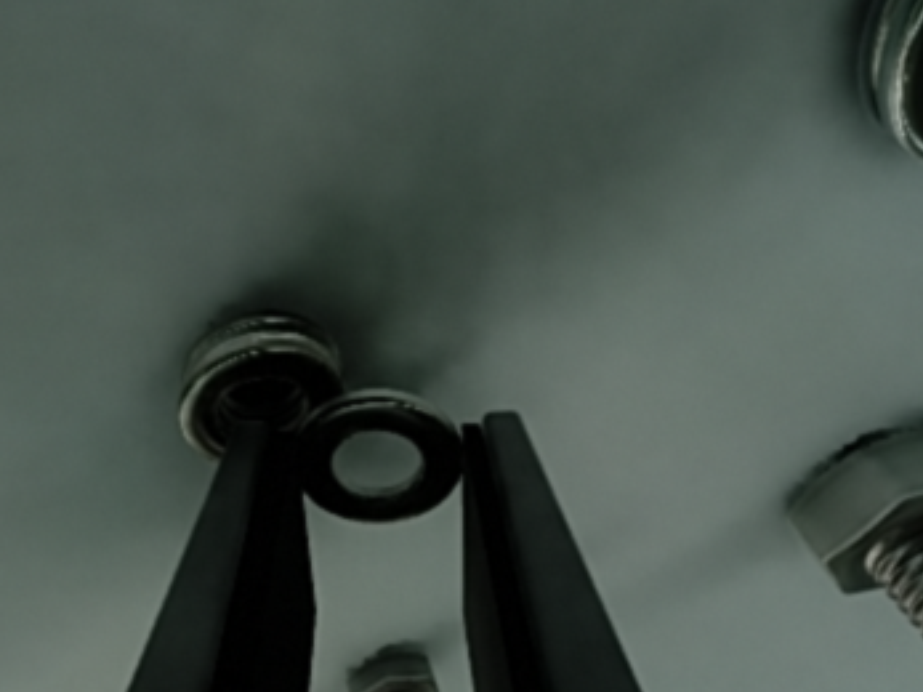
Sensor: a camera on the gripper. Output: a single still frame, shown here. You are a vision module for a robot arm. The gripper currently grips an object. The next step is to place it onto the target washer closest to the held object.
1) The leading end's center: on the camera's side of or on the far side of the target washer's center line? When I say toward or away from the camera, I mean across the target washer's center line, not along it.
far side
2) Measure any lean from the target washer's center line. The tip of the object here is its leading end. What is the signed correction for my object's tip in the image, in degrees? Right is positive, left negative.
-12.4°
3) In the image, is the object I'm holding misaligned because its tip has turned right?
Yes
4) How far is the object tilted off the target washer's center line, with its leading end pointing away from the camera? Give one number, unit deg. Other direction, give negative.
7.9
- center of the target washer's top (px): (263, 413)
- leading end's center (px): (376, 454)
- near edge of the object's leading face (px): (365, 388)
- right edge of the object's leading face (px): (461, 445)
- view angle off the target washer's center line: 44.9 deg
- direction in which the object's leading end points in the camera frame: [0.06, -0.59, 0.81]
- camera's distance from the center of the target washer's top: 9.0 cm
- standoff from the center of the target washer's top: 5.4 mm
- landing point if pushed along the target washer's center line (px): (366, 422)
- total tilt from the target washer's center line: 14.7 deg
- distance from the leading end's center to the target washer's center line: 13.0 mm
